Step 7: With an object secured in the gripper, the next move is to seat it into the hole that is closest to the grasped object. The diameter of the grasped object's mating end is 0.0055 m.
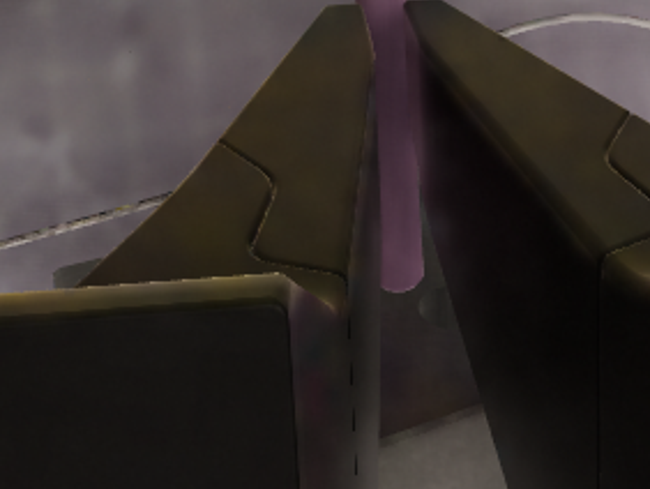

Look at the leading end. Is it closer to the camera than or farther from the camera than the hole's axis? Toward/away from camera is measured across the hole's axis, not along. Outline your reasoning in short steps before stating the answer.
Leading end at x=397, y=281, hole at x=457, y=307
Gap along the axis ≈ 4.1 mm
Pushed straight in, it lands at x=400, y=320
Its miss has a component of 13.3 px closer to the camera
Scale that way ≈ 5.44 px/mm
Offset = 13.3 / 5.44 = 2.4 mm
So: Closer
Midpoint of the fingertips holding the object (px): x=375, y=51
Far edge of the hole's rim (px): x=455, y=285
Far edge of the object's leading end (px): x=397, y=267
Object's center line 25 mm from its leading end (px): x=383, y=44
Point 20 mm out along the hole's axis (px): x=446, y=119
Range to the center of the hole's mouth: 12.3 cm
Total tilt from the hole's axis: 1 degree
